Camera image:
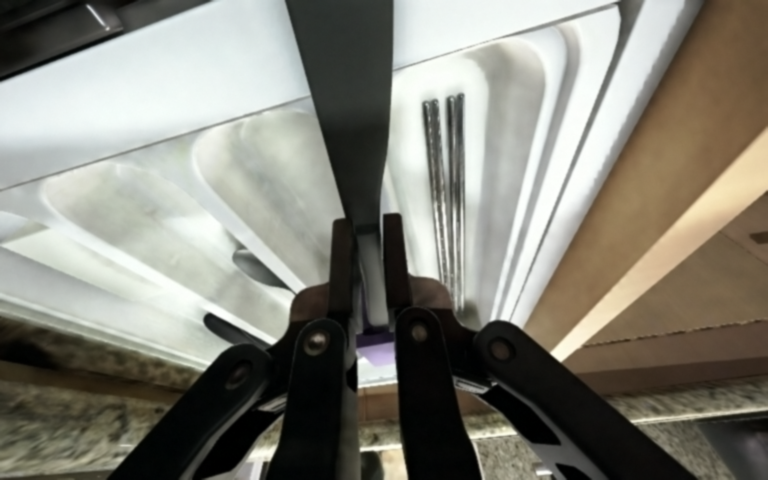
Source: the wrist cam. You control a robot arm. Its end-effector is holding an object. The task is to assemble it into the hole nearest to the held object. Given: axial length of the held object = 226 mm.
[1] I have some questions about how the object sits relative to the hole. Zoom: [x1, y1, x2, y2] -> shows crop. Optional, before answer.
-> [330, 260, 440, 370]
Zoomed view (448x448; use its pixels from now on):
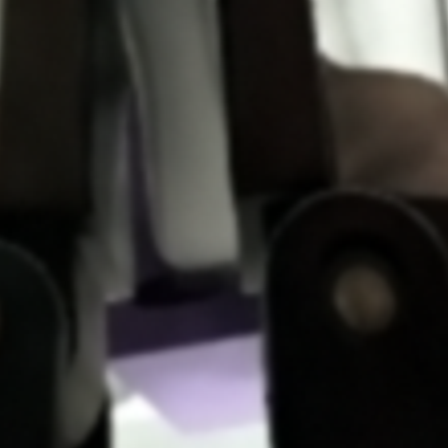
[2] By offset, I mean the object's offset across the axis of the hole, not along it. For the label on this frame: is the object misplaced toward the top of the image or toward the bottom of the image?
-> Top
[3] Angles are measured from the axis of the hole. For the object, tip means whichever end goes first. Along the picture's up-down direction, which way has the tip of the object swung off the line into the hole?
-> Upward
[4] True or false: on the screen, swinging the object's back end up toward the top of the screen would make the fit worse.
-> False
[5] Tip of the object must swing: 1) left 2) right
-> 2
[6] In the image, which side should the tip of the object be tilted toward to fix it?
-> Right
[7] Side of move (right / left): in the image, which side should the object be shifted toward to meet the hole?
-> Left
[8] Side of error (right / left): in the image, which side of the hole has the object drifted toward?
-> Right
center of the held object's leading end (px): (218, 265)
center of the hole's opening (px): (183, 286)
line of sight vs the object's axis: 18 degrees
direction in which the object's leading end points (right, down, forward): [0.05, 0.61, 0.79]
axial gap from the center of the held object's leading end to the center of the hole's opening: 1.4 mm
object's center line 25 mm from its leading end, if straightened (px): (181, 210)
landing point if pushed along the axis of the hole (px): (220, 268)
